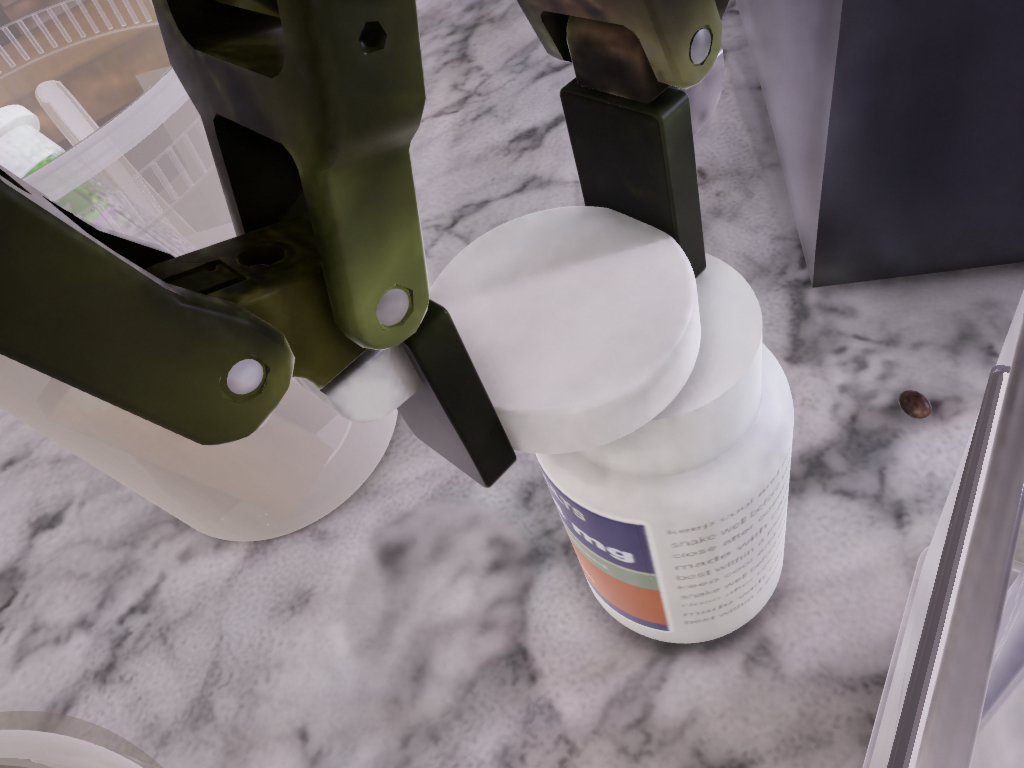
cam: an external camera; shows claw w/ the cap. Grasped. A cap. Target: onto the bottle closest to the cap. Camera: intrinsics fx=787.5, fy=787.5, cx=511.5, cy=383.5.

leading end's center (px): (564, 341)
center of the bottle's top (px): (642, 325)
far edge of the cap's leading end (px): (548, 252)
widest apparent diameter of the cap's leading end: 267 px
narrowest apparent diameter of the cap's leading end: 201 px
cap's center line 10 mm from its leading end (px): (552, 302)
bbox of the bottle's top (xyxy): [530, 245, 761, 420]
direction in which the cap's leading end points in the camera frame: [0.24, 0.60, 0.77]
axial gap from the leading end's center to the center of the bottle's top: 3 mm
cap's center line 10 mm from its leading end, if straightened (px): (553, 303)
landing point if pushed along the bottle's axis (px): (567, 352)

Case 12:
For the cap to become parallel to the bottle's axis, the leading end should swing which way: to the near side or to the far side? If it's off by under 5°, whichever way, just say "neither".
neither

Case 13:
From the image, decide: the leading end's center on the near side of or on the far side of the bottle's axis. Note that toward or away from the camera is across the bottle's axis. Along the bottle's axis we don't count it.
near side

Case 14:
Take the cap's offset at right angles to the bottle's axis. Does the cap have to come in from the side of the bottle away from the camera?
No

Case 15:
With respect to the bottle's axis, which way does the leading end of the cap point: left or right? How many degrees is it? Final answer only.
right, 1°
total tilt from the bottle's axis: 1°
